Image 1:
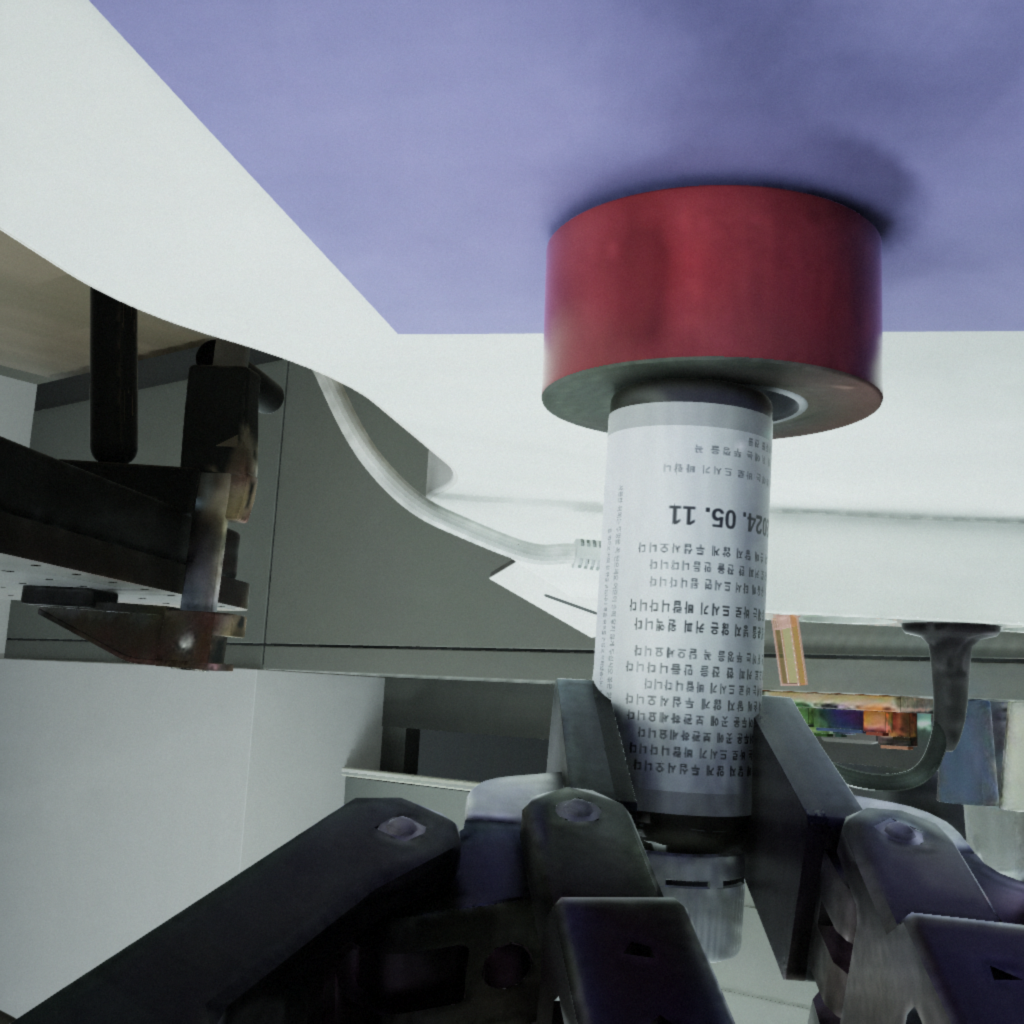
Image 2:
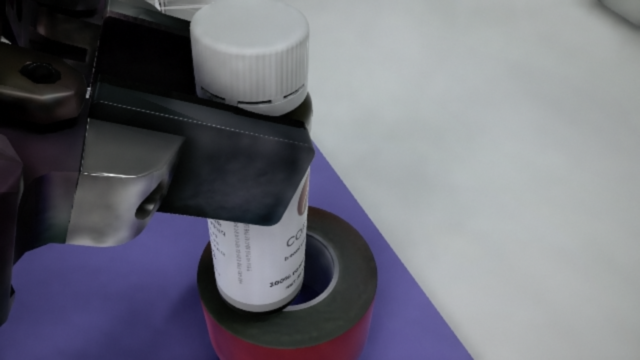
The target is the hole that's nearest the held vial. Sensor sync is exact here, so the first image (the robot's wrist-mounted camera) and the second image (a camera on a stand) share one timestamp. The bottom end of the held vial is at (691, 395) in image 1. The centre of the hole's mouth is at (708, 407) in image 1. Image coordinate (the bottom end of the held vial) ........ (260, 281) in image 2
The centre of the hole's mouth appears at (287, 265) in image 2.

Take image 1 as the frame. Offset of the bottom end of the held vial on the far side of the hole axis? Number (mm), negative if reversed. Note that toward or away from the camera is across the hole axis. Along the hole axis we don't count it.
-9
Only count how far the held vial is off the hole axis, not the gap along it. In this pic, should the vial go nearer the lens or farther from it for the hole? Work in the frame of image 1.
Farther
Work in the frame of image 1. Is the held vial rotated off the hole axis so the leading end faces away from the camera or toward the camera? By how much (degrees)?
1° toward
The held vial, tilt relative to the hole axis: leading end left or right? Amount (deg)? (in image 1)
1° right
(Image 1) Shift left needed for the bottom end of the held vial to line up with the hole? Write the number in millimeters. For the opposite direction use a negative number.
-3
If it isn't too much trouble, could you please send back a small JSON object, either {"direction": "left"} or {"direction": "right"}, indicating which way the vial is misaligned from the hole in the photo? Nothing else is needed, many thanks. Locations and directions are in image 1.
{"direction": "left"}
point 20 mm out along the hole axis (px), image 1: (705, 535)
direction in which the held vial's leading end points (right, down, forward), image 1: [0.07, -0.99, 0.13]
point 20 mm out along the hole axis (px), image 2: (287, 218)
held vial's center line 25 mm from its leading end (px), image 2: (258, 222)
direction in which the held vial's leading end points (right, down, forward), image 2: [-0.06, 0.72, 0.69]
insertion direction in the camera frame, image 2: [-0.04, 0.73, 0.68]
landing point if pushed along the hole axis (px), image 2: (260, 282)
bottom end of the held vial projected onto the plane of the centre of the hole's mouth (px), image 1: (691, 392)
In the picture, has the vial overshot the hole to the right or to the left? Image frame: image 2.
It has overshot to the left.
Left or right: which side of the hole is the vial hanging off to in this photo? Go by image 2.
left
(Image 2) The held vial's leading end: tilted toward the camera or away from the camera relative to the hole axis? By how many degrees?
1° away
